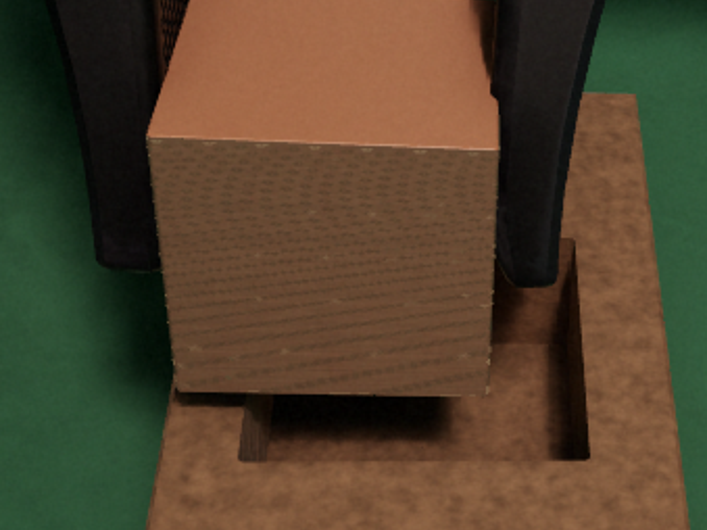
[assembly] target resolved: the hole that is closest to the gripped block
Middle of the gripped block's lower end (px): (344, 305)
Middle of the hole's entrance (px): (420, 340)
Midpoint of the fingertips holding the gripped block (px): (340, 261)
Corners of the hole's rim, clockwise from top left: (268, 234), (574, 238), (590, 460), (236, 462)
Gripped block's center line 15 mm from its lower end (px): (340, 188)
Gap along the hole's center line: 3 mm
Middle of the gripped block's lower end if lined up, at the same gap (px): (419, 319)
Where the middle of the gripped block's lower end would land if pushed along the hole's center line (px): (345, 327)

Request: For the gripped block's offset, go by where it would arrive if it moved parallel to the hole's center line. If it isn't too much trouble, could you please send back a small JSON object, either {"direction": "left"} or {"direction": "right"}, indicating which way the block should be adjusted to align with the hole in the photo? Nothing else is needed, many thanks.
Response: {"direction": "right"}

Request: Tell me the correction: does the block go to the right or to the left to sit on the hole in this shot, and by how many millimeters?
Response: To the right, 8 millimeters

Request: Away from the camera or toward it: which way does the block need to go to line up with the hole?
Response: toward

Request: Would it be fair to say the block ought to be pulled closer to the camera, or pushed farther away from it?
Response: pulled

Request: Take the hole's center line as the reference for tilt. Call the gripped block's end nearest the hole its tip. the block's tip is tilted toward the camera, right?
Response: yes

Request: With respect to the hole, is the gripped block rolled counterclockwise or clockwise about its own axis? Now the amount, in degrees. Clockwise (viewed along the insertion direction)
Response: 0°

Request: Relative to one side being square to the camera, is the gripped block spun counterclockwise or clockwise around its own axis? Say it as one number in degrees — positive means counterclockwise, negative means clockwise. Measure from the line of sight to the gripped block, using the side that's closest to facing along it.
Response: -5

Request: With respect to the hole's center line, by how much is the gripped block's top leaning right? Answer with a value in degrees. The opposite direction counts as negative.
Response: 2

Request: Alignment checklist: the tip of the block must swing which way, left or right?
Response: right
